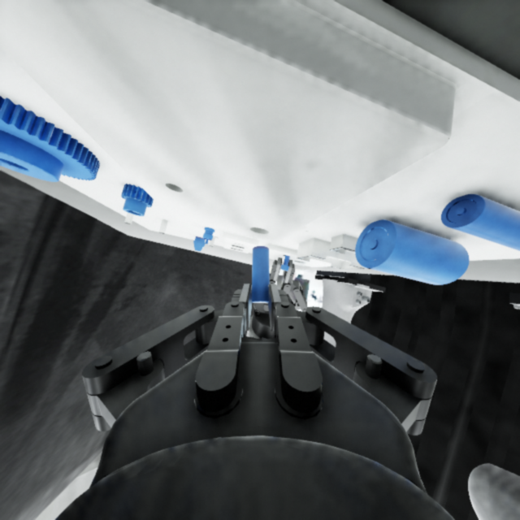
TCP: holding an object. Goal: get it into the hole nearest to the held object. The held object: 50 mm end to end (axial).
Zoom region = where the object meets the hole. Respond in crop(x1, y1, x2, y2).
crop(210, 210, 320, 320)
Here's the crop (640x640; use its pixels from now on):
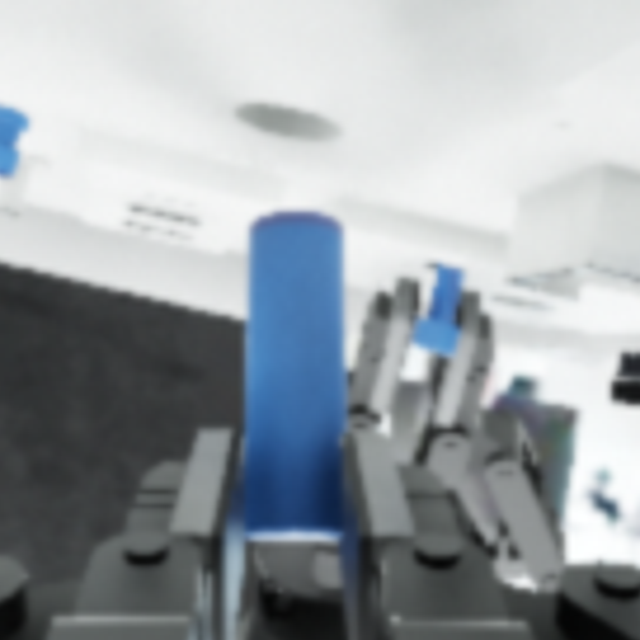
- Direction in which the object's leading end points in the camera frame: [0.00, -0.95, 0.30]
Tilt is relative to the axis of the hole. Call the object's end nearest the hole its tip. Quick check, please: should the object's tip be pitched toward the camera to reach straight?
Yes
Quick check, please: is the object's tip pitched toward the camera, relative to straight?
No
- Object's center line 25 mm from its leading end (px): (295, 374)
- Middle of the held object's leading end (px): (295, 227)
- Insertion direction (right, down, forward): [0.20, -0.97, 0.10]
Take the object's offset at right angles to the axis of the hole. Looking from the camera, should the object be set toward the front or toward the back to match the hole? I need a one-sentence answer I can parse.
It should be set toward the front.
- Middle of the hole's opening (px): (288, 123)
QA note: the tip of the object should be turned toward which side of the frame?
Right
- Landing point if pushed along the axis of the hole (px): (310, 156)
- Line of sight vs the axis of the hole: 75°
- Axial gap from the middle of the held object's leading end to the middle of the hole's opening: 12.1 mm
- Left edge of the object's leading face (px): (247, 225)
